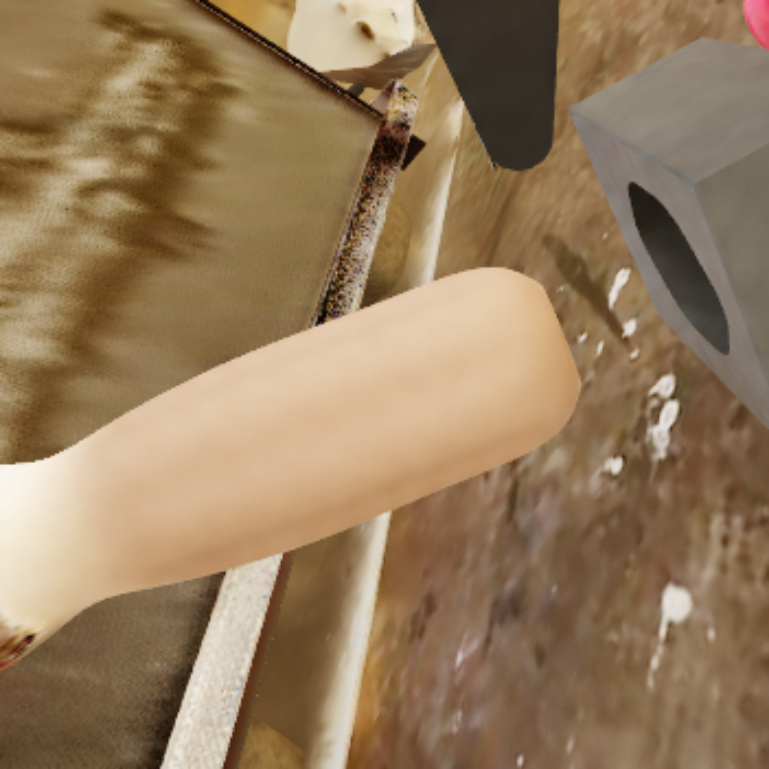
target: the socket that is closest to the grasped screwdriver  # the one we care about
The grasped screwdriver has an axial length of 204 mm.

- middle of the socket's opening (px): (676, 268)
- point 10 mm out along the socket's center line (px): (625, 297)
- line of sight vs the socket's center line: 78 deg
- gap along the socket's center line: 22.6 mm
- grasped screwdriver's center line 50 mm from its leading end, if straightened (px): (291, 484)
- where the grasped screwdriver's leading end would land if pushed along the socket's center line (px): (677, 269)
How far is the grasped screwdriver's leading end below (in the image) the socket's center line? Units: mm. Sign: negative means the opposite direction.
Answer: 0.2
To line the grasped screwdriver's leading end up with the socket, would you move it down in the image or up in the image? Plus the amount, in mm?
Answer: up, 0.2 mm
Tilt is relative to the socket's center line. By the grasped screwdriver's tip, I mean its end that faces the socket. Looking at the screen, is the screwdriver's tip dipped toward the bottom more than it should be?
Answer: Yes
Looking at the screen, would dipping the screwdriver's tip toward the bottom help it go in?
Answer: No
